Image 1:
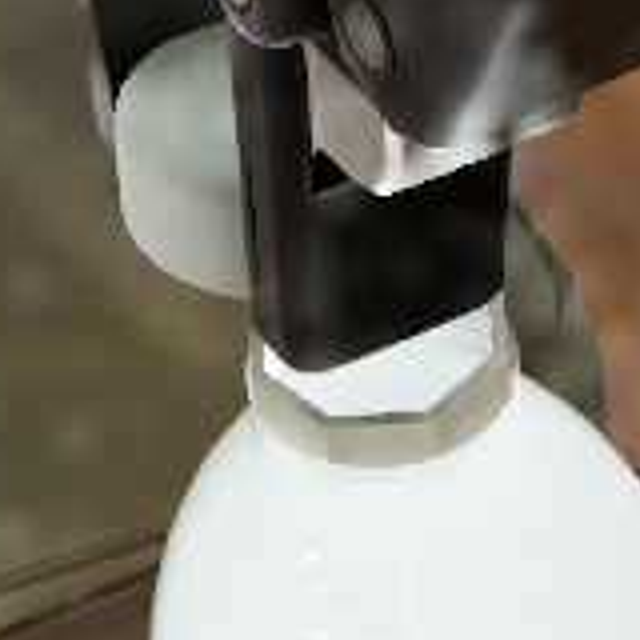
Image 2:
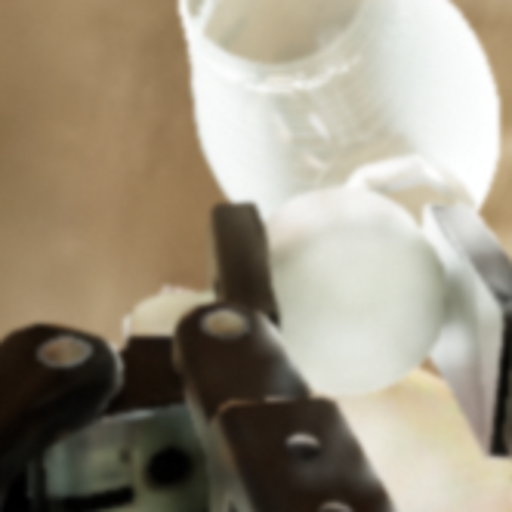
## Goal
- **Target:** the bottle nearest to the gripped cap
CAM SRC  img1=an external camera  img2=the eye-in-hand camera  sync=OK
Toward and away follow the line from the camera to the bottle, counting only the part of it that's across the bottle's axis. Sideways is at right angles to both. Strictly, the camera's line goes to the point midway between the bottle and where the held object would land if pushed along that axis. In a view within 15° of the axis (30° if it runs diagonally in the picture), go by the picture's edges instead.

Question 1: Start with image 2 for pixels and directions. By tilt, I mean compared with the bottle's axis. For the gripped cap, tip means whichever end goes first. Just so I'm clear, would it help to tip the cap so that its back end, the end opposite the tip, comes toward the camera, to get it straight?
No

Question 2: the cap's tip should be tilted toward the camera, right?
yes

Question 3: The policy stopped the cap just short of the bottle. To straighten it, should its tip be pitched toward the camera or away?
Its tip should be pitched toward the camera.

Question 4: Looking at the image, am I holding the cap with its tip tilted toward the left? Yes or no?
Yes

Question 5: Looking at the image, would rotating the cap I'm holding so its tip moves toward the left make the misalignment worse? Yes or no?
Yes

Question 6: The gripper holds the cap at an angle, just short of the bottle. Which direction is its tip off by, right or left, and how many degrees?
Left, 3 degrees

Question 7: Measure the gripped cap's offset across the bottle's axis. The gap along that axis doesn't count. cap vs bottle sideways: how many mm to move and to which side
12.6 mm, right

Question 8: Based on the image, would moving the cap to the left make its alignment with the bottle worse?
Yes

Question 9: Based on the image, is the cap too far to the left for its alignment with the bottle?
Yes
